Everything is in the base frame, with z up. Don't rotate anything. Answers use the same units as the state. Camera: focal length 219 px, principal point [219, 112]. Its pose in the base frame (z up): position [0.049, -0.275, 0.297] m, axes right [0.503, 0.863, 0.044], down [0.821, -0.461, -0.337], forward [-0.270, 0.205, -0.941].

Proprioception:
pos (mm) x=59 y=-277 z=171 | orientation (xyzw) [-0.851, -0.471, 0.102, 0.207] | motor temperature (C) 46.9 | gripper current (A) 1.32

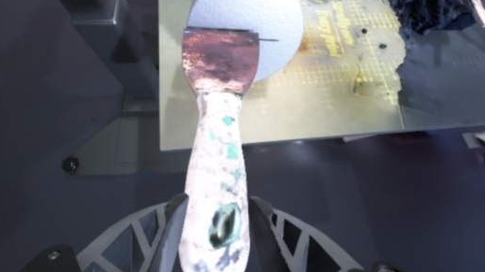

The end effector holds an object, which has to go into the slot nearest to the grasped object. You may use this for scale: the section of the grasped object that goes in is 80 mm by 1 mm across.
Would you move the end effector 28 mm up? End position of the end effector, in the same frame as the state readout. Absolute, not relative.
x=59 y=-277 z=199
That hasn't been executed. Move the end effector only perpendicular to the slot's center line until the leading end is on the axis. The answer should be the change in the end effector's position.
x=18 y=20 z=-11
